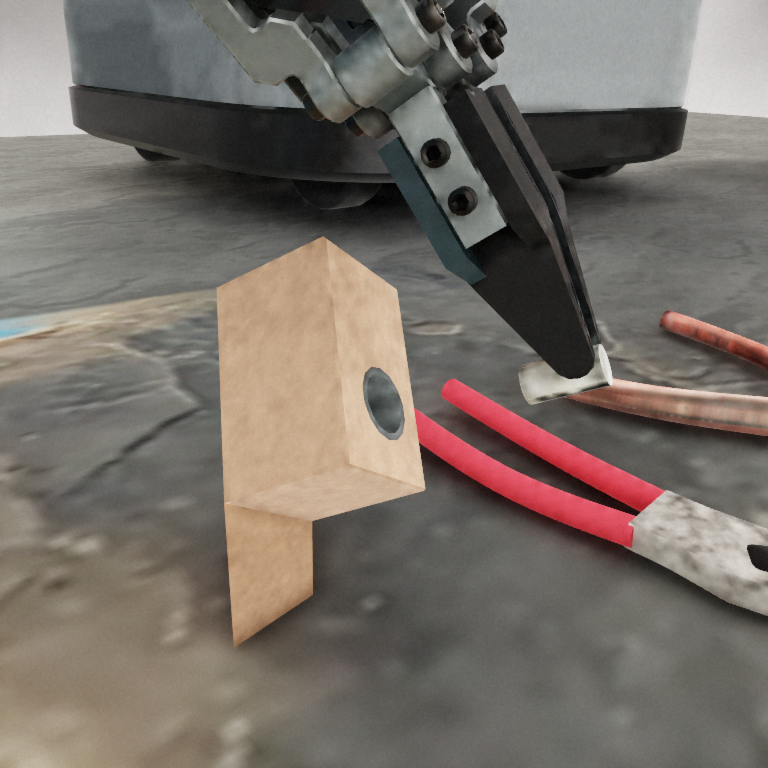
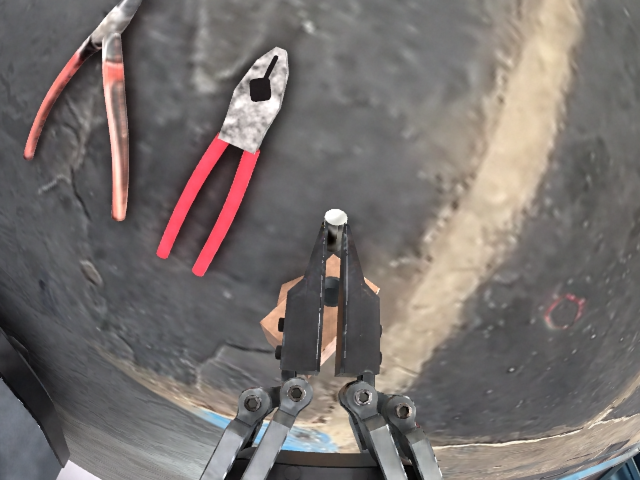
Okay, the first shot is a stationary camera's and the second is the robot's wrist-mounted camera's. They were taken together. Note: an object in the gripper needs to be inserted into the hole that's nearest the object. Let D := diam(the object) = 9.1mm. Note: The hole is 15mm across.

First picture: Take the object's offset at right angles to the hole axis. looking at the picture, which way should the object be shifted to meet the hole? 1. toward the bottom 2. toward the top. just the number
2
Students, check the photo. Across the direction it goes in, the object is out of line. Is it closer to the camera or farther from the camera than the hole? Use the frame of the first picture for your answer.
Farther
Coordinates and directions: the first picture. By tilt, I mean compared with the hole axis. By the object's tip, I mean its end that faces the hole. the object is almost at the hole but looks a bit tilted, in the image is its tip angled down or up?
its tip is angled up.
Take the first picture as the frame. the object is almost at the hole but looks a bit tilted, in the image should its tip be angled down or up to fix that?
its tip should be angled down.
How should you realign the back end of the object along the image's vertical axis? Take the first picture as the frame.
Tilt it up
